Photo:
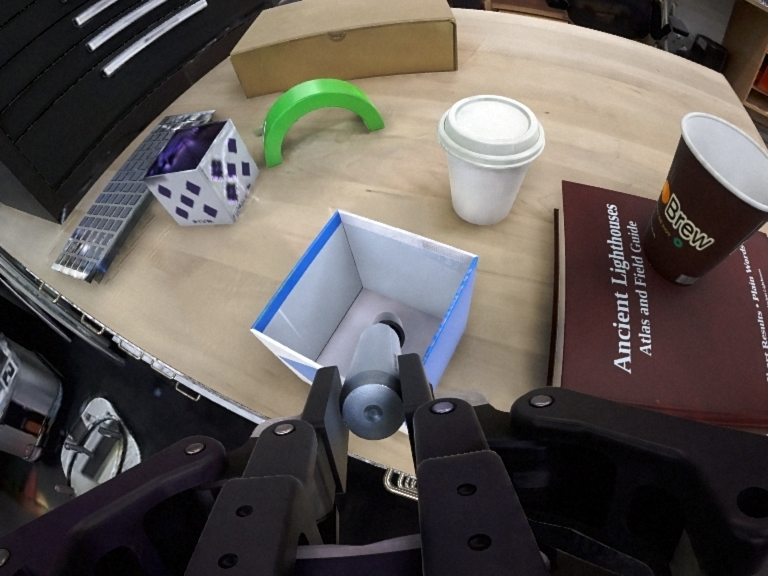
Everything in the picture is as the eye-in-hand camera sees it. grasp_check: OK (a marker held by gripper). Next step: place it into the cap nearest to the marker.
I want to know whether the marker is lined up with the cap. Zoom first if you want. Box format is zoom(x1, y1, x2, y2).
zoom(340, 280, 440, 380)
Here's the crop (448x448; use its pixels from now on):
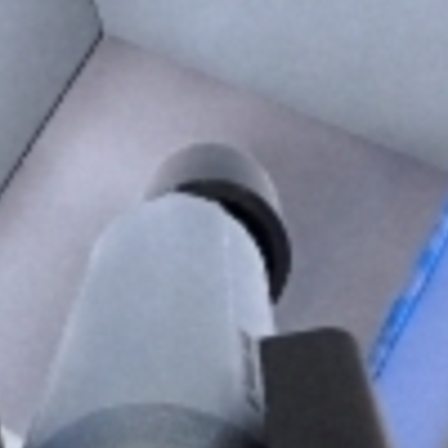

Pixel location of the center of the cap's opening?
(210, 260)

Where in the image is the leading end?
(180, 251)

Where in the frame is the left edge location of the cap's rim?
(143, 260)

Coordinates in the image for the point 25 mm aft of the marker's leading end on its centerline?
(176, 292)

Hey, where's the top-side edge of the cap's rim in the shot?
(210, 196)

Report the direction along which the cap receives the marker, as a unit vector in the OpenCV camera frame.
[0.00, -0.12, 0.99]

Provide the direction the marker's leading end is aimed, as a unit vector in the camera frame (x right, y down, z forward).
[0.01, -0.06, 1.00]

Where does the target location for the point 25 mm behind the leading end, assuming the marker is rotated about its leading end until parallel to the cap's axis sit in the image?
(178, 305)

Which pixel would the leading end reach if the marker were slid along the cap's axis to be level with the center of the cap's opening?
(181, 237)

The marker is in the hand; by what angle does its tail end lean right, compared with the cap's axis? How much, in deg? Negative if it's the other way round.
-0.4

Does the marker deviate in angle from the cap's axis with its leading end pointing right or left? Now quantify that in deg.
0.4° right

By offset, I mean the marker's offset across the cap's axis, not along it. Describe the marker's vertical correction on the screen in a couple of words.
Move it down

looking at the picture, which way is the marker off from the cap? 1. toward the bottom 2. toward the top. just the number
2

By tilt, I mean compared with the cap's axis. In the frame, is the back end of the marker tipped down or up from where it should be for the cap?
up

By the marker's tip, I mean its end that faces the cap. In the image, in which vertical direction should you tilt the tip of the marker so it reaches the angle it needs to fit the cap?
Up

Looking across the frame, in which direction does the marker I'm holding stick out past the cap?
To the left.

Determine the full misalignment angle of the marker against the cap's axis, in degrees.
3.5
